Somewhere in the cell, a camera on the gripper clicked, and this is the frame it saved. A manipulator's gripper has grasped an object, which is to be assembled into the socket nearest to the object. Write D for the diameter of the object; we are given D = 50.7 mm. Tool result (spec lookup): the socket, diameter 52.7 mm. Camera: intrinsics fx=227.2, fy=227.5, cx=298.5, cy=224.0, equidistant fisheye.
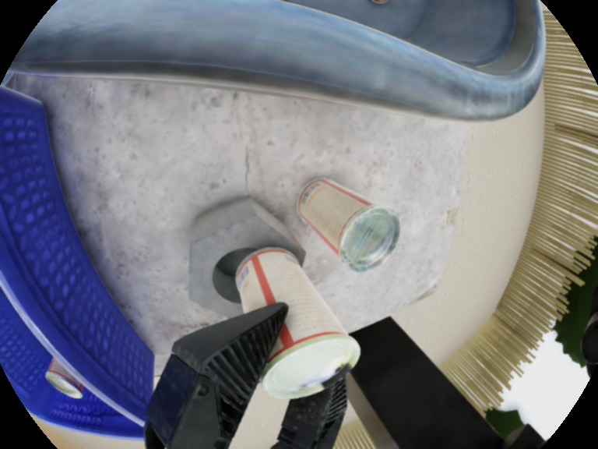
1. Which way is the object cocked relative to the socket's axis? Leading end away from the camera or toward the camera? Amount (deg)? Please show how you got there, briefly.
If it were straight, the object would be seen about 37° from end-on
It's seen about 36° from end-on
Its back end leans 37 - 36 = 1° toward the camera, so its leading end points away from the camera
Answer: Away, 1 degree
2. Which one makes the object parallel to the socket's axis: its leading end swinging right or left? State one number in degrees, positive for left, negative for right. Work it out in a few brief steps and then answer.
Leading end at (268, 276)
50 mm back along its center line: (289, 322)
If it were straight, that would be at (287, 323)
The difference has a component of 1.7 px right
At about 1.68 px/mm, that's 1.7 / 1.68 = 1.0 mm
Its back end leans asin(1.0 / 50) = 1° that way, so its leading end points left
Answer: -1
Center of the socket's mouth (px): (246, 278)
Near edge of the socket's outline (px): (236, 249)
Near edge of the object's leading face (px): (261, 248)
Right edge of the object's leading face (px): (299, 266)
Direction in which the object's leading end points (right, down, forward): [-0.34, -0.35, 0.87]
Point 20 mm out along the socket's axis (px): (250, 294)
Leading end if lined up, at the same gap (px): (247, 281)
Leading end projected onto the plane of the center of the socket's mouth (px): (267, 273)
